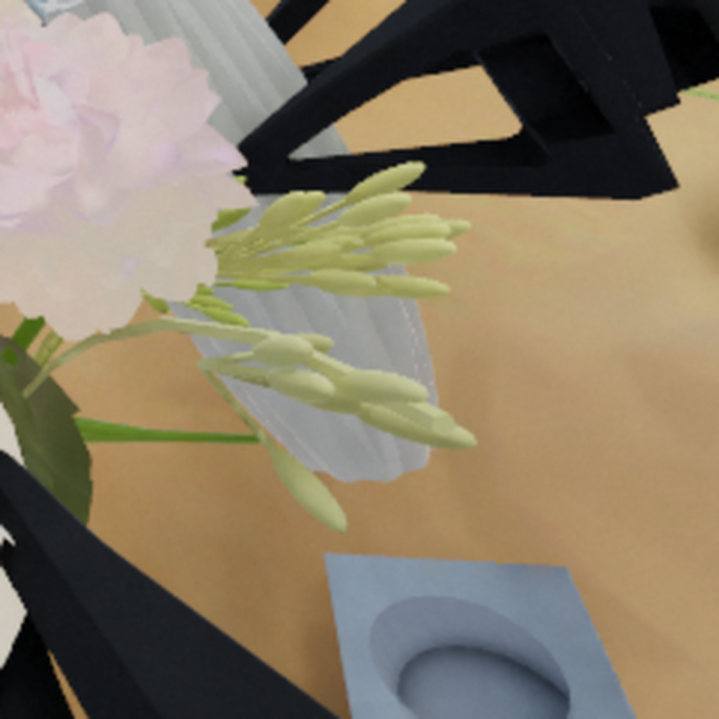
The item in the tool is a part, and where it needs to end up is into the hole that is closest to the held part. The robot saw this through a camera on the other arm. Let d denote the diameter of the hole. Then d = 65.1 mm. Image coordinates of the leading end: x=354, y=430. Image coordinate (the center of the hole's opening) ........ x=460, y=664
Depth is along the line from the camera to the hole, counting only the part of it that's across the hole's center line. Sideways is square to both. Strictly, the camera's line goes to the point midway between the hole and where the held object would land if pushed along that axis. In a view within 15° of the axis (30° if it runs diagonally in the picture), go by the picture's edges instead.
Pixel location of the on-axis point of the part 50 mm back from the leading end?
x=305, y=339

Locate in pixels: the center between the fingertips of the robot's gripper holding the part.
x=224, y=133

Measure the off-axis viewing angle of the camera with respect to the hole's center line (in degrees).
30.7 degrees

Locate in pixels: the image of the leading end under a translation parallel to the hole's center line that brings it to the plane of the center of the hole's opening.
x=483, y=671

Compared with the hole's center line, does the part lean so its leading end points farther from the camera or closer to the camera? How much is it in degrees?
farther, 0.1 degrees

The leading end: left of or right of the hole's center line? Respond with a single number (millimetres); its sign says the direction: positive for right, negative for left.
6.6

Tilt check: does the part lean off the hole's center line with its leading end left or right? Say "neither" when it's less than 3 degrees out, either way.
neither
